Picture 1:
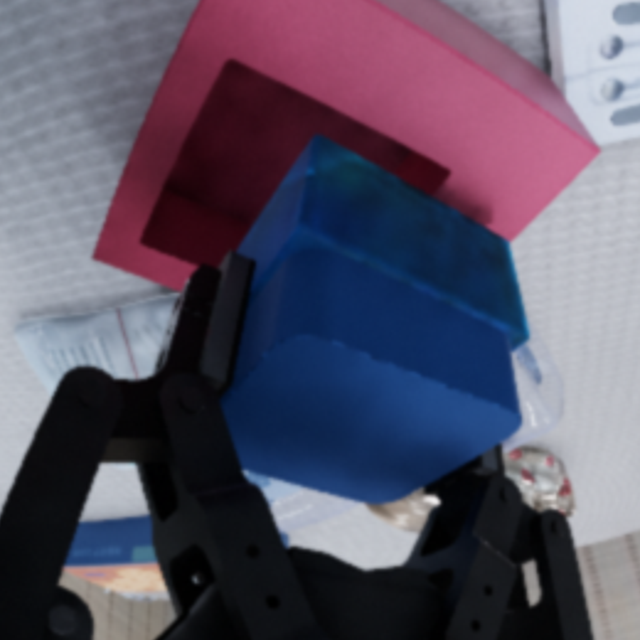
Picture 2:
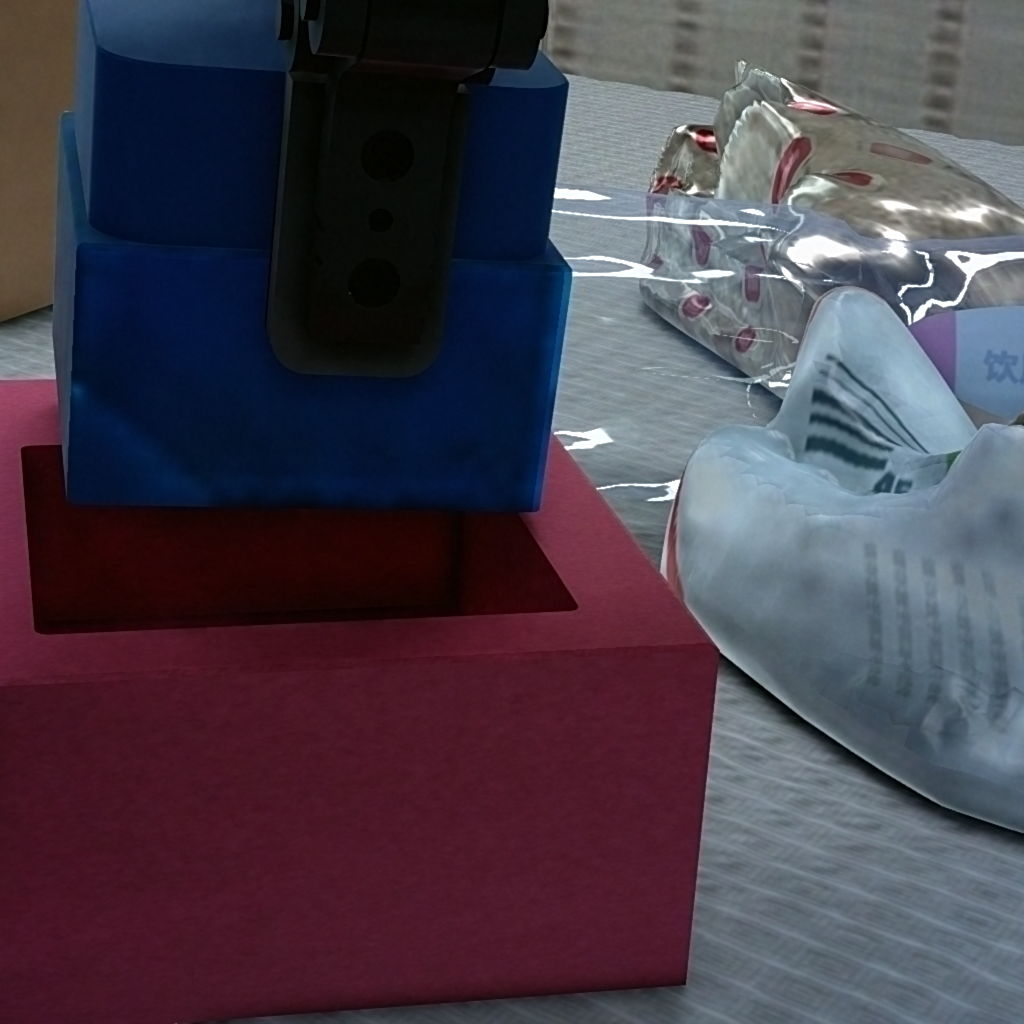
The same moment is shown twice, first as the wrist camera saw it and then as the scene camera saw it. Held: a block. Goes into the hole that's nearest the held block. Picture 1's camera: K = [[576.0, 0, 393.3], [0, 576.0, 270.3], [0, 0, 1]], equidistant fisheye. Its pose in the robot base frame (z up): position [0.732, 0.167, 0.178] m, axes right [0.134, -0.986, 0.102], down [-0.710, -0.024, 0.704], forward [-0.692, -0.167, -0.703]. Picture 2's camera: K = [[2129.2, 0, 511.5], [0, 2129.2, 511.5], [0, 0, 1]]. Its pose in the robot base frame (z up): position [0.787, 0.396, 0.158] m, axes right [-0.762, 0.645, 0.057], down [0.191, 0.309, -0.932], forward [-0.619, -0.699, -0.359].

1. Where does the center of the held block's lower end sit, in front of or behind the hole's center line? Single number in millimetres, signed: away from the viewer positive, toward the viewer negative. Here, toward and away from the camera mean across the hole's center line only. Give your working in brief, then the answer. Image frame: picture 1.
Picture 1: leading end at (356, 263), hole at (285, 207)
Picture 2: leading end at (281, 415), hole at (279, 521)
Let g be the gap along the axis, d the offset away from picture 1's camera, and s the offset to the right in picture 1
s ≈ 20.1 mm
In picture 1 it looks 15.1 mm out along the axis: 0.62 g + 0.78 d - 0.08 s = 15.1
In picture 2 it looks 15.7 mm out along the axis: 0.93 g + 0.23 d + 0.29 s = 15.7
Solving: g = 6.6 mm, d = 16.2 mm
Answer: +16.2

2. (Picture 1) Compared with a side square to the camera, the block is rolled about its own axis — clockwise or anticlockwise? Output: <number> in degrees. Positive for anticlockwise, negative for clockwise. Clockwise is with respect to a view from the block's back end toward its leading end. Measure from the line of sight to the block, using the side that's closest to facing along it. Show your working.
Across its leading end, its midline runs from (258, 216) to (442, 304)
Square to the camera, that would run from (248, 258) to (464, 268)
So it's rolled about 30° clockwise
Answer: -30

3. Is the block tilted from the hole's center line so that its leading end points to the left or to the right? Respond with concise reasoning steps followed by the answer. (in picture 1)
Leading end at (356, 263)
50 mm back along its center line: (350, 410)
If it were straight, that would be at (369, 410)
The difference has a component of 18.6 px to the left
At about 4.21 px/mm, that's 18.6 / 4.21 = 4.4 mm
Its back end leans asin(4.4 / 50) = 5° that way, so its leading end points to the right
Answer: Right

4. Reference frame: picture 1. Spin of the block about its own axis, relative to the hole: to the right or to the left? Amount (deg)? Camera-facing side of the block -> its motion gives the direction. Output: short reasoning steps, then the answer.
Across its leading end, its midline runs from (258, 216) to (442, 304)
Matched to the hole, that would run from (257, 217) to (443, 303)
So it's rolled about 0°
Answer: 0 deg
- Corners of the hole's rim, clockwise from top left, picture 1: (227, 56), (453, 171), (329, 314), (138, 243)
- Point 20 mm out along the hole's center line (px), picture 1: (283, 256)
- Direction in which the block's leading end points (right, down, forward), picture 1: [-0.01, -0.71, 0.71]
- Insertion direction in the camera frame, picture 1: [-0.10, -0.70, 0.70]
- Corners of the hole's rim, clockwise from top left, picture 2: (20, 445), (466, 434), (581, 610), (34, 635)
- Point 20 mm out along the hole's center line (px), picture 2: (282, 383)
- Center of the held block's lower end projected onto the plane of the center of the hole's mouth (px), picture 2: (280, 458)
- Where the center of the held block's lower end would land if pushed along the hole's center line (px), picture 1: (355, 247)

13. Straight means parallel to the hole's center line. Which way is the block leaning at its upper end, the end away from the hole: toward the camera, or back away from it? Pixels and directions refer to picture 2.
Toward the camera

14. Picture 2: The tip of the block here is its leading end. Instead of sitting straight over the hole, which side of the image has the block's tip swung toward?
Left

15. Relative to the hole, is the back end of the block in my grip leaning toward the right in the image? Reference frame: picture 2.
Yes
